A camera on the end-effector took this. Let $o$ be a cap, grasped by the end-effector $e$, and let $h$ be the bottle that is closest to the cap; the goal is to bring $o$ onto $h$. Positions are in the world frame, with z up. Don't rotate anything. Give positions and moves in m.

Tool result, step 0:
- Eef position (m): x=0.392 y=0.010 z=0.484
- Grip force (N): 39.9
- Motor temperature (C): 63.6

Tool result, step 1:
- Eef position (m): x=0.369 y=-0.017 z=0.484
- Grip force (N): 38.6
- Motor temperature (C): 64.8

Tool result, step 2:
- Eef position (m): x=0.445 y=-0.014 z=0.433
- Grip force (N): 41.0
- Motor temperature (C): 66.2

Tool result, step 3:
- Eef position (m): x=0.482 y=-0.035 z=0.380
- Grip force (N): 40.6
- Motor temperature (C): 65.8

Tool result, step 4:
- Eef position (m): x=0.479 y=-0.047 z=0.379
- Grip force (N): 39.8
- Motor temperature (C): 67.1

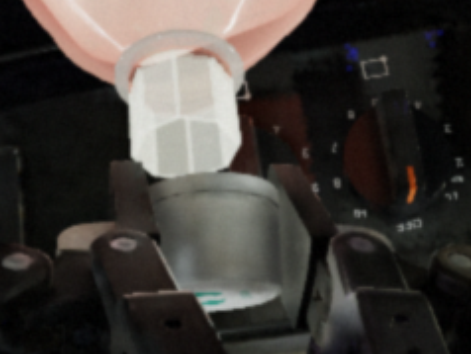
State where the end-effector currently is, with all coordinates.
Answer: x=0.479 y=-0.047 z=0.379
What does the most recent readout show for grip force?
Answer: 39.8 N
